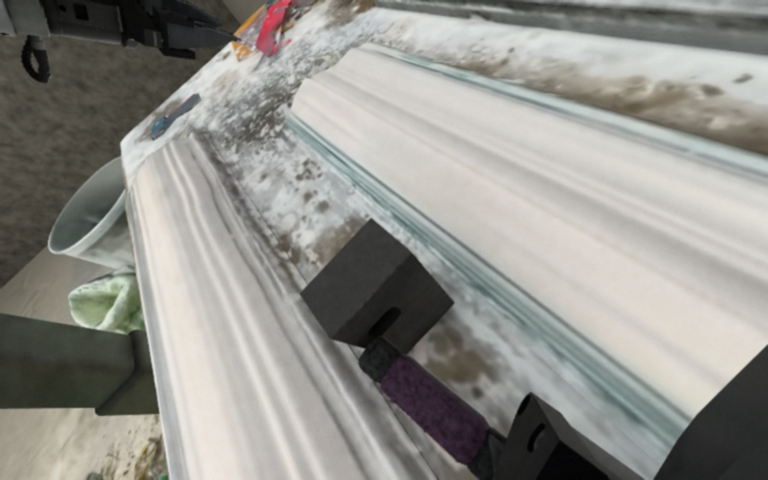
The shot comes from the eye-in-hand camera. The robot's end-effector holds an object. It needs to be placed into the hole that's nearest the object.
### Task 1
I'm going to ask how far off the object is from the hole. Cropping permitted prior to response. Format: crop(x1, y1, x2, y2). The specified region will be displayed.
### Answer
crop(240, 210, 510, 480)
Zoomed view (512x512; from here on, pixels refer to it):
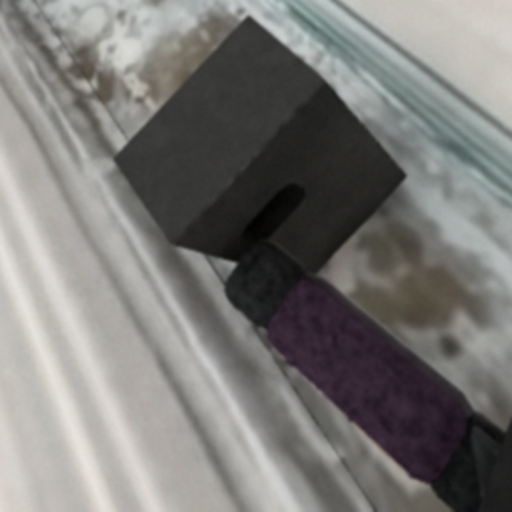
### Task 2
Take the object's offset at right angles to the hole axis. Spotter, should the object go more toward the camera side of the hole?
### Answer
Yes
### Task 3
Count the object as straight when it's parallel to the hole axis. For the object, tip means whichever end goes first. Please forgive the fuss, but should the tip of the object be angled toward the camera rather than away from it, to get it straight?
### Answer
No
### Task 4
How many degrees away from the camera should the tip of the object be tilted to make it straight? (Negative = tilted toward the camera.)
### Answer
8°
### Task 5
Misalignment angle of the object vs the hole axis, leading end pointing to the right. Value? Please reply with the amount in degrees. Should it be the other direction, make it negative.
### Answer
-10
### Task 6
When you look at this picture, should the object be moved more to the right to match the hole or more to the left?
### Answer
right
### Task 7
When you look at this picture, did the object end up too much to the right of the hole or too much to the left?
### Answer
left
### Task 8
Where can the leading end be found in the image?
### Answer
(241, 262)
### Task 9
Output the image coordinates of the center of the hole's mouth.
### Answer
(273, 215)
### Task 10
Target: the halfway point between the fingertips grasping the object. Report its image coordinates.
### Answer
(489, 471)
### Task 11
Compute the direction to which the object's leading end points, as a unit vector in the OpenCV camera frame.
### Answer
[-0.76, -0.49, 0.44]
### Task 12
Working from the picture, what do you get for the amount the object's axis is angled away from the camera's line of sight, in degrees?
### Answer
74°
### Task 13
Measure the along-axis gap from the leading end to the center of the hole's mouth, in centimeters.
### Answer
0.23 cm
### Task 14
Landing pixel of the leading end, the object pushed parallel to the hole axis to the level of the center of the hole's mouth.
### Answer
(236, 255)
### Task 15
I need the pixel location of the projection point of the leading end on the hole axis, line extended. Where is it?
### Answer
(279, 221)
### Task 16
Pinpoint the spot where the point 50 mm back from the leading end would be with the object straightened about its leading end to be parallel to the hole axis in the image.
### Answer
(381, 445)
